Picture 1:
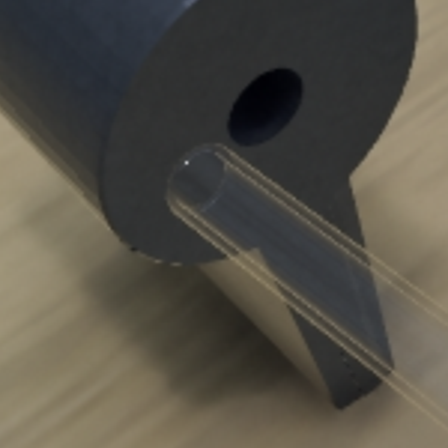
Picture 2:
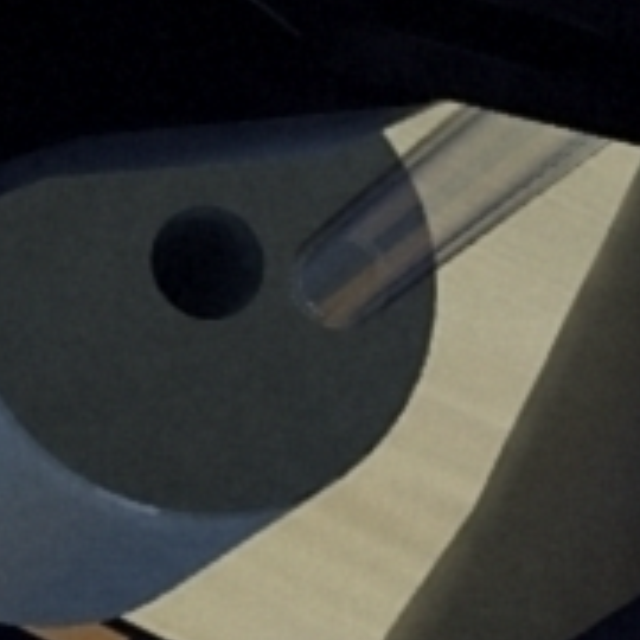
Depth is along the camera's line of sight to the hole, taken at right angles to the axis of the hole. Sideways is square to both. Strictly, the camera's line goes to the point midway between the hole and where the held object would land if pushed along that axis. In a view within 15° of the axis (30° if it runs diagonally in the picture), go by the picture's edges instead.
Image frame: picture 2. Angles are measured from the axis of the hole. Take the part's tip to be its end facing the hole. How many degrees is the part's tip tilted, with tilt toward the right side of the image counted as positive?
4°
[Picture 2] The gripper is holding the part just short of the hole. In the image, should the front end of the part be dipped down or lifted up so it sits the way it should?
down
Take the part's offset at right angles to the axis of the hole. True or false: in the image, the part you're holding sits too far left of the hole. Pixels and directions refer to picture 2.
False
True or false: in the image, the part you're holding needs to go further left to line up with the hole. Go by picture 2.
True
